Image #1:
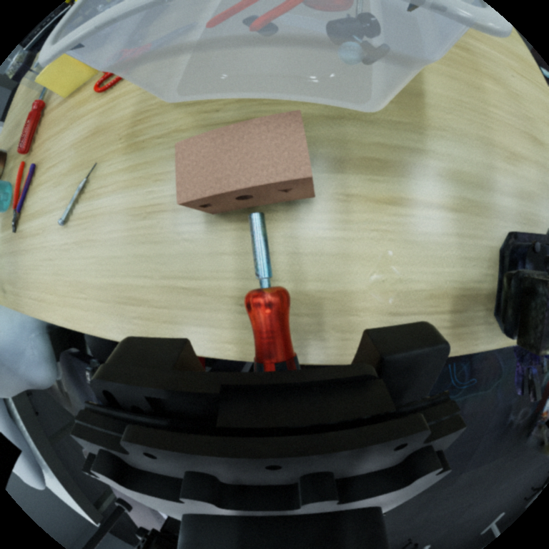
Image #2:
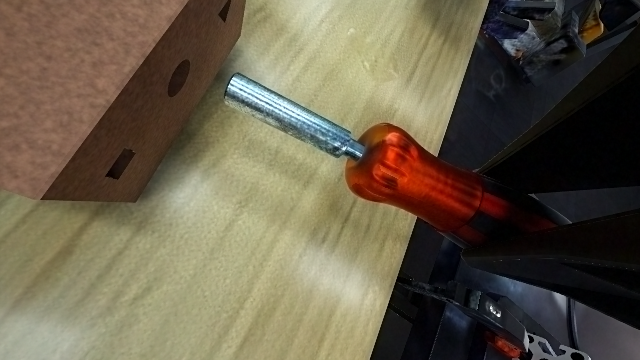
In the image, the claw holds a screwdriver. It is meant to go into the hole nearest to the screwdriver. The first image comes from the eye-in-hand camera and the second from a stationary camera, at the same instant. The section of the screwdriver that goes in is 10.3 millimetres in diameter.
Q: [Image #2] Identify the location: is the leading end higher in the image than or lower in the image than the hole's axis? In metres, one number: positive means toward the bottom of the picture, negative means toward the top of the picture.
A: -0.005

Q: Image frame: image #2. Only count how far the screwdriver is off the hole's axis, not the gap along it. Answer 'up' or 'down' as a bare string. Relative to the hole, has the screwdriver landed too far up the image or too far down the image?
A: up

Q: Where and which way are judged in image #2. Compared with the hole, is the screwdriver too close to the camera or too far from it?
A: Too far

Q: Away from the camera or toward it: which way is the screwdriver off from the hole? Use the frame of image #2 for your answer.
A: away

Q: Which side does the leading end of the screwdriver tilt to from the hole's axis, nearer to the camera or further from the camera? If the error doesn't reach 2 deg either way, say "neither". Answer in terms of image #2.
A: Further

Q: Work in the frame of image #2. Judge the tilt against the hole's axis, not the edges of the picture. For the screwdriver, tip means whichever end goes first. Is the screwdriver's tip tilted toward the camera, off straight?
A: No.

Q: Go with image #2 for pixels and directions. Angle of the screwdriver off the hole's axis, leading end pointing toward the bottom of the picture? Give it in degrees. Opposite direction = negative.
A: 4.0

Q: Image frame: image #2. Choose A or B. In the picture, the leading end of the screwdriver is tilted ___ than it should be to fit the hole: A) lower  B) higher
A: A
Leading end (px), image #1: [256, 214]
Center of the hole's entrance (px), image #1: [244, 197]
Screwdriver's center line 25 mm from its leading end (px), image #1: [261, 253]
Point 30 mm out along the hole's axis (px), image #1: [249, 244]
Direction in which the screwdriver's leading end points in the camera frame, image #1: [-0.13, -0.99, 0.03]
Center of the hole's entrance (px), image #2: [179, 78]
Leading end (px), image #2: [230, 87]
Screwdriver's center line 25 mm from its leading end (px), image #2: [304, 125]
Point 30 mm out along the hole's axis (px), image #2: [276, 133]
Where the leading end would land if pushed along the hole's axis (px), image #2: [191, 64]
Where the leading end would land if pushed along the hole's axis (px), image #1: [254, 196]

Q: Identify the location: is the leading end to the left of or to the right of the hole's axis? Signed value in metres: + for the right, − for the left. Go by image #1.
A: 0.006
